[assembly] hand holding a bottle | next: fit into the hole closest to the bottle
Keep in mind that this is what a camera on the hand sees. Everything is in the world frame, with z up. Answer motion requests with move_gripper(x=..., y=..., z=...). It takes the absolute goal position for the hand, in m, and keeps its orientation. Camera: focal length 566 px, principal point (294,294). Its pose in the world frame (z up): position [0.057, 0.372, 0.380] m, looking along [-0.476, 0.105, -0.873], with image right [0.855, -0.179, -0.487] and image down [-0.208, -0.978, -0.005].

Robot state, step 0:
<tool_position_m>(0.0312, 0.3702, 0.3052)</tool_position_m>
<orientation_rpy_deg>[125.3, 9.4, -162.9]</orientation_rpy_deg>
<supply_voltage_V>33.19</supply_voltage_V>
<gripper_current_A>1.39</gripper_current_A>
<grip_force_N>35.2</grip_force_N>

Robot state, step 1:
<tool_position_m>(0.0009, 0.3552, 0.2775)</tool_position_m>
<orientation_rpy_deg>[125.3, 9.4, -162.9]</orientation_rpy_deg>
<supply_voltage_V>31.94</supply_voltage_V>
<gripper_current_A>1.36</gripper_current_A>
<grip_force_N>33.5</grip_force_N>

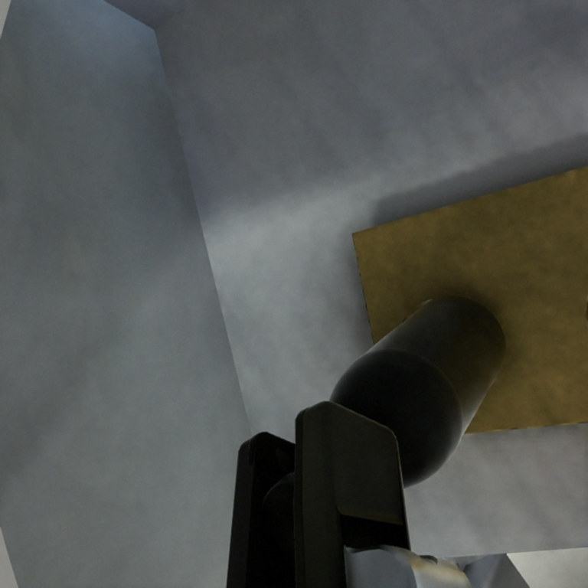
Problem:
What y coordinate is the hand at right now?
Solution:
0.3552 m
